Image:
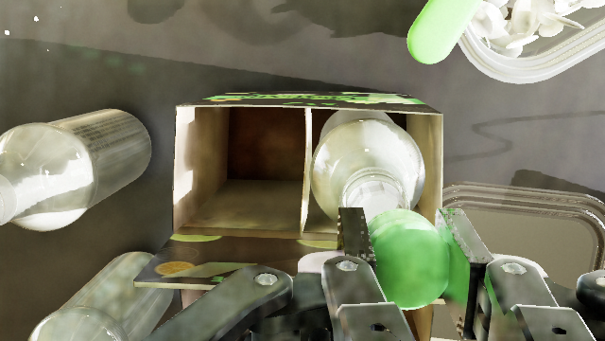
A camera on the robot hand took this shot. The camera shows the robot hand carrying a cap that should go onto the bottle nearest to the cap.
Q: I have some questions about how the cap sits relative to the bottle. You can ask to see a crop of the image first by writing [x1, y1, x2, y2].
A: [310, 150, 460, 300]
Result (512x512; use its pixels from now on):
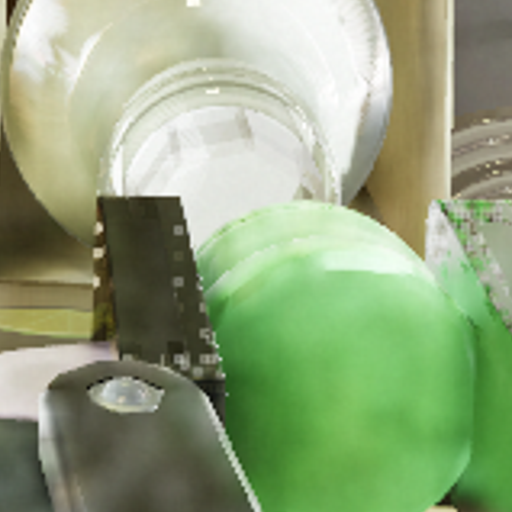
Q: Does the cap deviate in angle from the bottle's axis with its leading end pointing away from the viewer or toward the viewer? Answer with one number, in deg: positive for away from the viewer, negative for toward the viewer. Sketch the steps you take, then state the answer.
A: Leading end at (297, 336)
10 mm back along its center line: (317, 372)
If it were straight, that would be at (310, 376)
The difference has a component of 2.3 px toward the viewer
At about 11.21 px/mm, that's 2.3 / 11.21 = 0.2 mm
Its rear end leans asin(0.2 / 10) = 1° that way, so its leading end points away from the viewer
Final answer: +1
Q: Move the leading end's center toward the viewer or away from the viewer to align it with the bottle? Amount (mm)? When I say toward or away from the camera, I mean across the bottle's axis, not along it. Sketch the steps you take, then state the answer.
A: Leading end at (297, 336), bottle at (231, 240)
Gap along the axis ≈ 9.4 mm
Pushed straight on, it lands at (287, 301)
Its miss has a component of 73.5 px away from the viewer
Scale that way ≈ 10.15 px/mm
Offset = 73.5 / 10.15 = 7.2 mm
Final answer: 7.2 mm toward
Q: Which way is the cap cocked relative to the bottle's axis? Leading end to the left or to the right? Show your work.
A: Leading end at (297, 336)
10 mm back along its center line: (317, 372)
If it were straight, that would be at (310, 376)
The difference has a component of 7.8 px to the right
At about 11.95 px/mm, that's 7.8 / 11.95 = 0.7 mm
Its rear end leans asin(0.7 / 10) = 4° that way, so its leading end points to the left
Final answer: Left
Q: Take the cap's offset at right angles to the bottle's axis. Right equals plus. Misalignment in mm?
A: 3.4 mm
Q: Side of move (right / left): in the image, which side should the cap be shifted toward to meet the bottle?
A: Left
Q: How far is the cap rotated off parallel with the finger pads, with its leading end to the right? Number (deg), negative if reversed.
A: 0
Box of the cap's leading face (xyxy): [158, 200, 437, 467]
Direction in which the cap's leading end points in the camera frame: [0.01, -0.17, 0.99]
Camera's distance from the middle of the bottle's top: 17.8 cm
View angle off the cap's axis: 20°
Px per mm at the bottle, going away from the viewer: 10.2
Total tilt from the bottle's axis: 4°
